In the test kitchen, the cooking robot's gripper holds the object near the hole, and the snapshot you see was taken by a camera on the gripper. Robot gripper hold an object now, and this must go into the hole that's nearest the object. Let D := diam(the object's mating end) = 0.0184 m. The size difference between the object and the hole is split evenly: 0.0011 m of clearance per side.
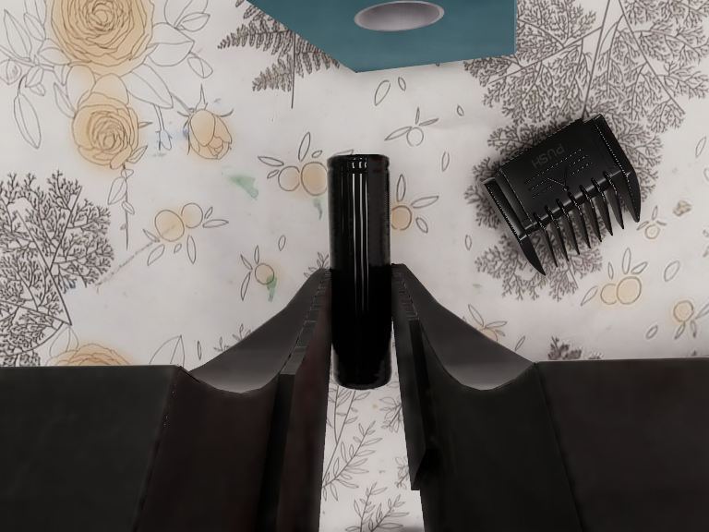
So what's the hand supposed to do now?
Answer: Move the object 12 mm to the right and 9 mm toward the viewer. Then push it straight in.
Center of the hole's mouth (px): (398,17)
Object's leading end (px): (357,155)
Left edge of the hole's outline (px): (358,19)
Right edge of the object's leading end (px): (390,155)
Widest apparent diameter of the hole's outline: 81 px
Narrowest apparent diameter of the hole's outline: 27 px
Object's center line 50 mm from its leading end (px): (361,326)
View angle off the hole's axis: 73 degrees
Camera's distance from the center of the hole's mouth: 14.1 cm
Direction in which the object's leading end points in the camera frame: [-0.02, -0.99, -0.16]
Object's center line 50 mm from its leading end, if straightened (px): (365,325)
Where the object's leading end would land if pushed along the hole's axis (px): (352,31)
